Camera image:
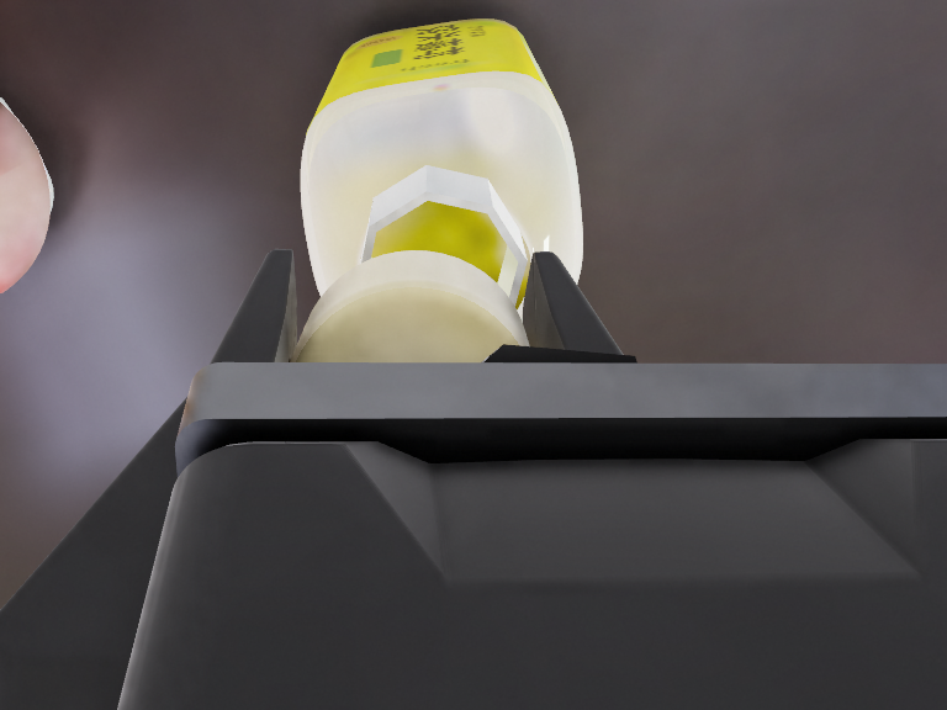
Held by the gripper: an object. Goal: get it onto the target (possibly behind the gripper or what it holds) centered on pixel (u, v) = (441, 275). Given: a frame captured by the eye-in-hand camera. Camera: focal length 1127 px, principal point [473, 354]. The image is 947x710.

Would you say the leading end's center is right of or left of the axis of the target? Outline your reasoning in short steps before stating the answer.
Leading end at [414, 364], target at [441, 275]
Gap along the axis ≈ 24.4 mm
Pushed straight on, it lands at [415, 304]
Its miss has a component of 26.9 px left
Scale that way ≈ 6.04 px/mm
Offset = 26.9 / 6.04 = 4.5 mm
Final answer: left

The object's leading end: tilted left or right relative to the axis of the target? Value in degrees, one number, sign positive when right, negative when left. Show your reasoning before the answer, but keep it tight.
Leading end at [414, 364]
10 mm back along its center line: [413, 385]
If it were straight, that would be at [413, 393]
The difference has a component of 0.0 px right
At about 7.24 px/mm, that's 0.0 / 7.24 = 0.0 mm
Its rear end leans asin(0.0 / 10) = 0° that way
Final answer: 0

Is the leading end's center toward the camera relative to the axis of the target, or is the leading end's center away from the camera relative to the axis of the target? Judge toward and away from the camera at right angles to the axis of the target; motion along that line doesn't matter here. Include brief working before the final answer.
Leading end at [414, 364], target at [441, 275]
Gap along the axis ≈ 24.4 mm
Pushed straight on, it lands at [415, 304]
Its miss has a component of 29.0 px away from the camera
Scale that way ≈ 5.67 px/mm
Offset = 29.0 / 5.67 = 5.1 mm
Final answer: away

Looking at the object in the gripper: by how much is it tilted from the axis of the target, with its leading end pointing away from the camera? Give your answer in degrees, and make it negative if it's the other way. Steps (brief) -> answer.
If it were straight, the object would be seen about 24° from end-on
It's seen about 17° from end-on
Its rear end leans 24 - 17 = 7° toward the camera, so its leading end points away from the camera
Final answer: 7
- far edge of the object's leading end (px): [416, 472]
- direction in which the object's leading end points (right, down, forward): [-0.04, -0.28, 0.96]
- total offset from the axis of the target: 6.8 mm
